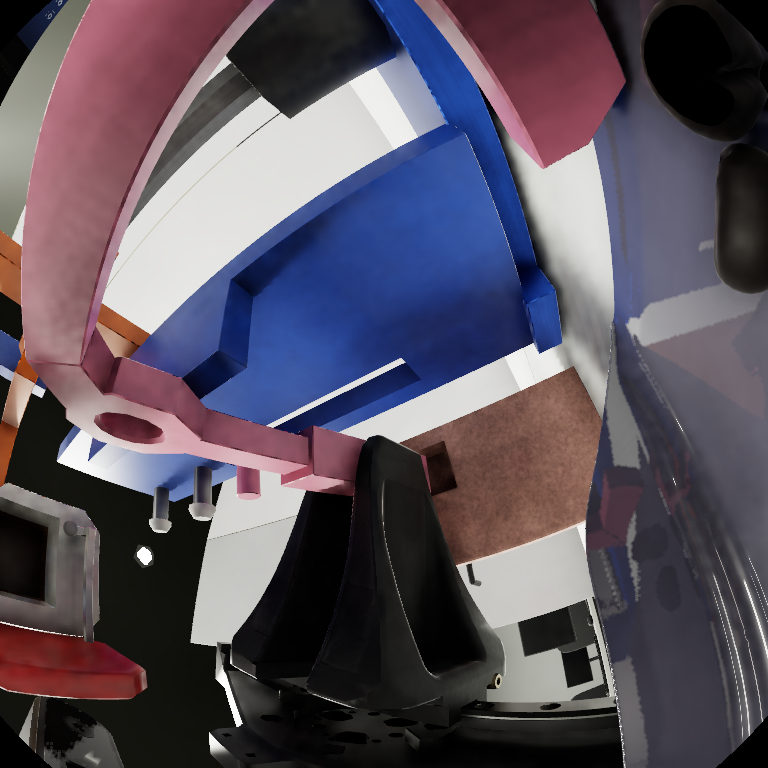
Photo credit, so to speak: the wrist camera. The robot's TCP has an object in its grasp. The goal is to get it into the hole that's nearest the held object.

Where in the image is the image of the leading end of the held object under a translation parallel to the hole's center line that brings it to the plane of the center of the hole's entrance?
(416, 481)
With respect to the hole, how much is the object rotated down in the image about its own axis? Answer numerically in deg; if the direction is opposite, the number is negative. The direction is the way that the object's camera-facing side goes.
+7
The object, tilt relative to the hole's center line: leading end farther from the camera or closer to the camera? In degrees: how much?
Closer, 10°
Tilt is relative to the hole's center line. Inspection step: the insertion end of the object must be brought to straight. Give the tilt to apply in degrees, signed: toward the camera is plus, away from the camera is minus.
-10°
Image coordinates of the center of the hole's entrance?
(425, 472)
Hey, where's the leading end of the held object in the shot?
(411, 479)
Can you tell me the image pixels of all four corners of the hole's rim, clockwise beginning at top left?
(395, 459), (444, 440), (457, 487), (405, 505)
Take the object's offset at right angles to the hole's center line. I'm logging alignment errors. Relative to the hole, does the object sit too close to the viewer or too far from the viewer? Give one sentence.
It sits too far from the viewer.
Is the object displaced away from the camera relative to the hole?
Yes
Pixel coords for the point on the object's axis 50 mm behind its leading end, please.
(301, 457)
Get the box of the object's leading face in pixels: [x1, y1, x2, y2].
[393, 455, 431, 501]
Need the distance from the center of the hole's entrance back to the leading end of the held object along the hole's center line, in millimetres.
5 mm
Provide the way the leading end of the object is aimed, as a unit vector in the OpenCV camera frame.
[0.67, 0.30, 0.68]
